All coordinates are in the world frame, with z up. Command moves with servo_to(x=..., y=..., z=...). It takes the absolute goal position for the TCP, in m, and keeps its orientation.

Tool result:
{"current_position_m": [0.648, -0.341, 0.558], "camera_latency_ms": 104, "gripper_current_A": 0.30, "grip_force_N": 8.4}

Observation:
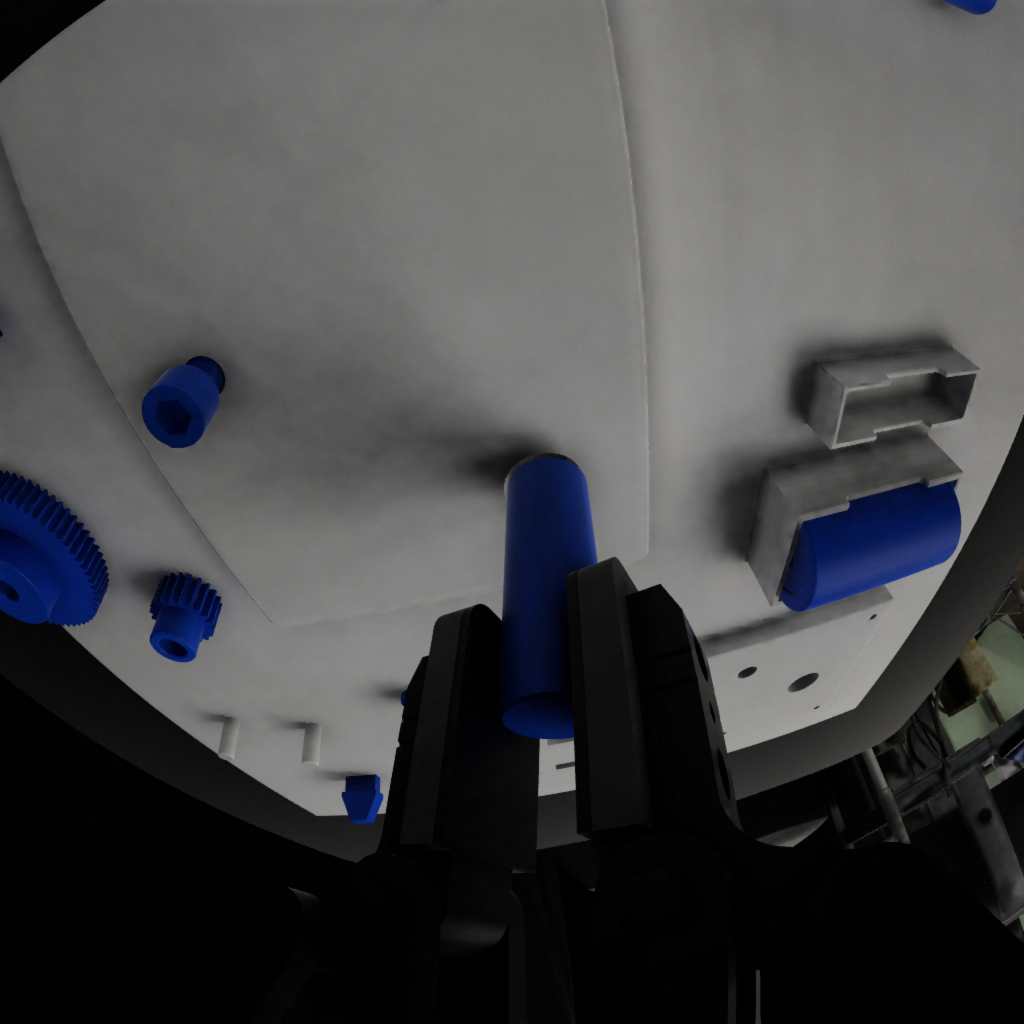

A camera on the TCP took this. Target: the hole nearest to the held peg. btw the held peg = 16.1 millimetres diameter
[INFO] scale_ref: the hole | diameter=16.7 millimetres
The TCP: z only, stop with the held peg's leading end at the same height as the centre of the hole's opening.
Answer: servo_to(x=0.648, y=-0.341, z=0.552)
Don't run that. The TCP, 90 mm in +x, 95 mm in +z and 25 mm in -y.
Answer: servo_to(x=0.738, y=-0.366, z=0.653)
